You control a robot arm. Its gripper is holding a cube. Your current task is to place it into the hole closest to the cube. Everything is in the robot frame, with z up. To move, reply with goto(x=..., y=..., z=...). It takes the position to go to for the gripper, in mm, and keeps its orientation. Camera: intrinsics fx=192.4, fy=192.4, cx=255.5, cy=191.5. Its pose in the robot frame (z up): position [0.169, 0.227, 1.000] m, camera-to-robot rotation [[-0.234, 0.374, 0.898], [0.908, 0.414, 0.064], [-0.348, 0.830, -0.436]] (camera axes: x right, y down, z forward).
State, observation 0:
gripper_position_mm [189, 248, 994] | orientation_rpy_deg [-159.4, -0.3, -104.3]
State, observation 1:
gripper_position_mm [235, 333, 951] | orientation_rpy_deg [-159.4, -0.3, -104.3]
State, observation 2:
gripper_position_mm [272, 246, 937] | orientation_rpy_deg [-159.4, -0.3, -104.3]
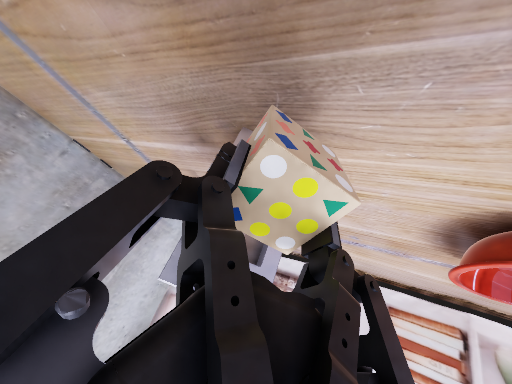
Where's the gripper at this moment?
[272, 246, 937]
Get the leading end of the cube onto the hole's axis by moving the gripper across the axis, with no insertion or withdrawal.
goto(x=272, y=245, z=938)
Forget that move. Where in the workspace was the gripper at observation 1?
[235, 333, 951]
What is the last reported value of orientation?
[-159.4, -0.3, -104.3]
